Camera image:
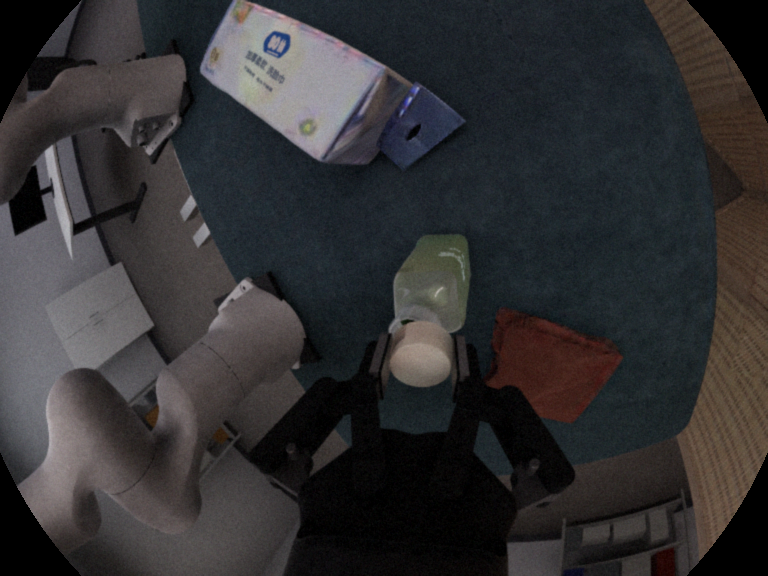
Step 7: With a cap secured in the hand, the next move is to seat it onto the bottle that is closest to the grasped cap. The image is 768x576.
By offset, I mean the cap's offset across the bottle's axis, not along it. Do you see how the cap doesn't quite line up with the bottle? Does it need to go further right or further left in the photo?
It needs to go further left.
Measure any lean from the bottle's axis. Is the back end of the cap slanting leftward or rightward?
It slants rightward.
